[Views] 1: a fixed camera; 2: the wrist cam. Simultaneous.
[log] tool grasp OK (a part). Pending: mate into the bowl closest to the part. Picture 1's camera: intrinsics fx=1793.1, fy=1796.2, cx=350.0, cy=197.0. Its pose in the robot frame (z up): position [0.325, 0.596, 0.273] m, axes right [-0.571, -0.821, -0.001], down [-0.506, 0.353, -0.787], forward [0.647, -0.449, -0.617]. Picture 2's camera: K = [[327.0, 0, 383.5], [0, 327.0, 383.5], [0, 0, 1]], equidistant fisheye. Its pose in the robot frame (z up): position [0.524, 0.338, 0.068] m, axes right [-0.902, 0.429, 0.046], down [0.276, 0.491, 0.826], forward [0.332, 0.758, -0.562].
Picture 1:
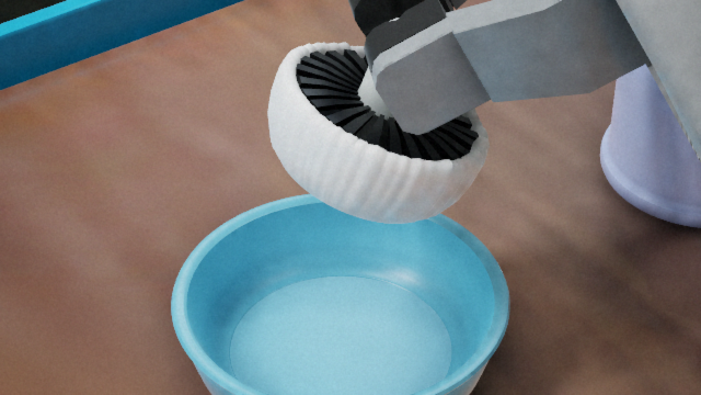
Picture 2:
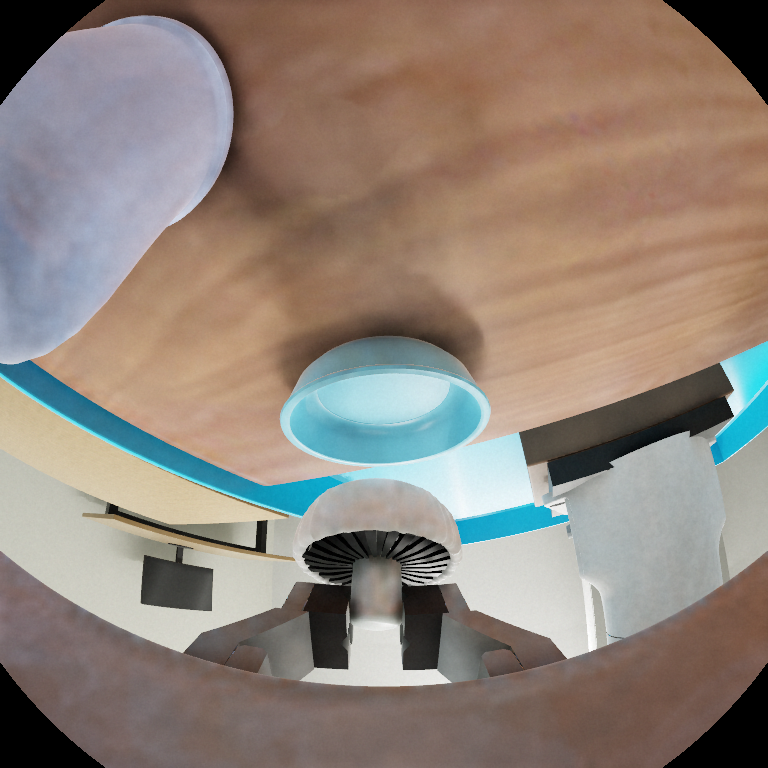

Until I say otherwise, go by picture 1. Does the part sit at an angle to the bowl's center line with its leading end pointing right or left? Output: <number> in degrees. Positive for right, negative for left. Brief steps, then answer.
Leading end at (354, 176)
10 mm back along its center line: (372, 136)
If it were straight, that would be at (354, 137)
The difference has a component of 17.8 px right
At about 4.89 px/mm, that's 17.8 / 4.89 = 3.6 mm
Its back end leans asin(3.6 / 10) = 21° that way, so its leading end points left
Answer: -21

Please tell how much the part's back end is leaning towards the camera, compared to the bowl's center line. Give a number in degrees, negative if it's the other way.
-7

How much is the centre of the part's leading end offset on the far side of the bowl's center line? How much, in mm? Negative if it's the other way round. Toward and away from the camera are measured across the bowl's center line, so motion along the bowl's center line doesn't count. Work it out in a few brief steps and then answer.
Picture 1: leading end at (354, 176), bowl at (340, 294)
Picture 2: leading end at (378, 511), bowl at (386, 431)
Let g be the gap along the axis, d the offset away from picture 1's camera, and s the offset to the right in picture 1
s ≈ 3.0 mm
In picture 1 it looks 24.5 mm out along the axis: 0.75 g + 0.66 d = 24.5
In picture 2 it looks -3.7 mm across the axis (right is positive): -0.98 d + 0.19 s = -3.7
Solving: g = 28.8 mm, d = 4.4 mm
Answer: 4.4

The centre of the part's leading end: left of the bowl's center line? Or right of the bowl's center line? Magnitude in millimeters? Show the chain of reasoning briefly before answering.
Leading end at (354, 176), bowl at (340, 294)
Gap along the axis ≈ 28.8 mm
Pushed straight in, it lands at (354, 281)
Its miss has a component of 13.7 px right
Scale that way ≈ 4.62 px/mm
Offset = 13.7 / 4.62 = 3.0 mm
Answer: 3.0 mm right
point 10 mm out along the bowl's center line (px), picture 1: (340, 259)
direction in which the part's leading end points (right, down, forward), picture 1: [-0.36, 0.80, 0.48]
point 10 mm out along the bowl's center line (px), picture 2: (387, 458)
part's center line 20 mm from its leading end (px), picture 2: (377, 571)
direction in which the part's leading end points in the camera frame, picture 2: [0.01, -0.55, 0.83]
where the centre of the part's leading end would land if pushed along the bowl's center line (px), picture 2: (375, 427)
